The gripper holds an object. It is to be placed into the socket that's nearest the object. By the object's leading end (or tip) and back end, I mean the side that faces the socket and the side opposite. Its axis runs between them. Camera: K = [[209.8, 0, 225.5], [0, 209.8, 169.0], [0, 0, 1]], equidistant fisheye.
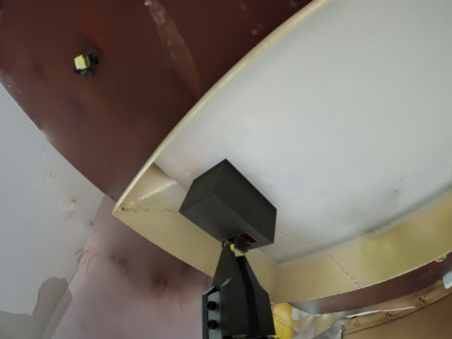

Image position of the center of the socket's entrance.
(241, 240)
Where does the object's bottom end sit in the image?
(236, 239)
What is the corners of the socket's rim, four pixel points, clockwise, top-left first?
(226, 239), (246, 233), (257, 241), (237, 247)
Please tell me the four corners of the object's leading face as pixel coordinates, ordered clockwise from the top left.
(225, 239), (238, 235), (248, 239), (235, 243)
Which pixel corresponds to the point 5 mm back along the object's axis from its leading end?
(235, 246)
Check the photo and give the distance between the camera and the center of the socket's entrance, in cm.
14.1 cm
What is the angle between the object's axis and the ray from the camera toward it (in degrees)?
68
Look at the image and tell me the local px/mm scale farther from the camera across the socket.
0.7
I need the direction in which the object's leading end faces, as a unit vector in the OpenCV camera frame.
[0.21, -0.74, 0.64]
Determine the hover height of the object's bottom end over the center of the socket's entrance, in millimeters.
1.4
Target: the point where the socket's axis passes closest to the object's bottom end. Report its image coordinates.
(241, 242)
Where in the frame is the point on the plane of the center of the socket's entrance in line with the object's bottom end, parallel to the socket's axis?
(237, 237)
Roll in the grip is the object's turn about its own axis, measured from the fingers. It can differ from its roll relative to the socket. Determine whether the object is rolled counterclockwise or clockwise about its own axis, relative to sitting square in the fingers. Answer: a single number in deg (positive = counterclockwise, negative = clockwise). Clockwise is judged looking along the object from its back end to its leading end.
5
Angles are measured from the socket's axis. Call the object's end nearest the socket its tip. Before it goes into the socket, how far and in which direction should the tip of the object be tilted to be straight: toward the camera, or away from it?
8° away from the camera
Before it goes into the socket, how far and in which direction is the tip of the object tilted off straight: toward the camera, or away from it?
8° toward the camera
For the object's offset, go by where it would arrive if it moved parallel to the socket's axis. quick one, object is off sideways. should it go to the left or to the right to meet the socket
to the right
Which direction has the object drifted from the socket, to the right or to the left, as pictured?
It has drifted to the left.
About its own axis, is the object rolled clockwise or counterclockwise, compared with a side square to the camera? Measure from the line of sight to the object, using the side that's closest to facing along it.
clockwise
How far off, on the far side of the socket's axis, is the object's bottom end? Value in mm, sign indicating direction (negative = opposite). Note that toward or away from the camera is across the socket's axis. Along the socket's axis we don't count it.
-2.3
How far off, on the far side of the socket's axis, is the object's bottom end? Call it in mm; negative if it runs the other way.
-2.3
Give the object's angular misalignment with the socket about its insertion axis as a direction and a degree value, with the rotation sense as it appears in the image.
anticlockwise 8 deg
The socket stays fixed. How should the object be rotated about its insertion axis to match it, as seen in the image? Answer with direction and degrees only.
clockwise 8 degrees
